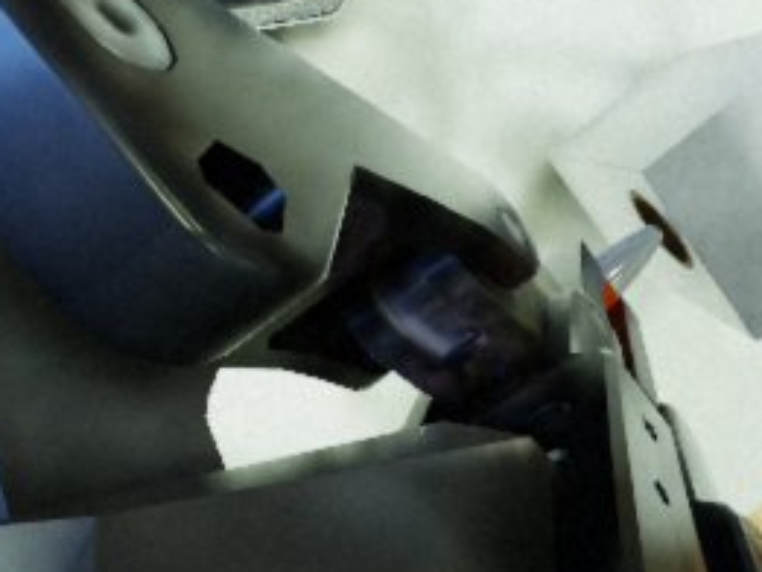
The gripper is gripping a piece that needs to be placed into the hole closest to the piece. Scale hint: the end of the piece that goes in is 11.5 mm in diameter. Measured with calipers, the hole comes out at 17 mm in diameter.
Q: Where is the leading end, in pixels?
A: (656, 231)
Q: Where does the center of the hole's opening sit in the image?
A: (660, 230)
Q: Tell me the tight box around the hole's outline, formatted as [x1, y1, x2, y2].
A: [634, 197, 687, 262]
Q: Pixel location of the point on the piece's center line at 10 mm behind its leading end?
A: (621, 263)
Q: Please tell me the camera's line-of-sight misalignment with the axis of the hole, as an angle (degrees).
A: 78
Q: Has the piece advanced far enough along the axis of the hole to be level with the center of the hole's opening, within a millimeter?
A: yes
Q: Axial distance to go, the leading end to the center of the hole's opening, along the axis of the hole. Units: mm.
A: 0.9 mm
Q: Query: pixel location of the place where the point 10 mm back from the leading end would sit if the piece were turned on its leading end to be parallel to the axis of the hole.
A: (618, 262)
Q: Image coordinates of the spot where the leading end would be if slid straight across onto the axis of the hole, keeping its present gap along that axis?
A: (657, 232)
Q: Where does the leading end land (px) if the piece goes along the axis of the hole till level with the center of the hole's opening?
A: (659, 229)
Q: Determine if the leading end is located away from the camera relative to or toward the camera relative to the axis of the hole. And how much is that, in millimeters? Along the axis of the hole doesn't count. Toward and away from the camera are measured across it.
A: Unclear from this view: probably between 6.0 mm toward and 6.0 mm away. A closer look or another angle would help.
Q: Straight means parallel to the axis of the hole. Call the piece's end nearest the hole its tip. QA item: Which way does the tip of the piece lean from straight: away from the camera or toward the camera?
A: The tip leans 9° away from the camera.
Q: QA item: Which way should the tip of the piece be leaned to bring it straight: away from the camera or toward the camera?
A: The tip should be leaned 9° toward the camera.
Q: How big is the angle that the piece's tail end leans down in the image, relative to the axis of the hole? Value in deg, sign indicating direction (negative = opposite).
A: 3
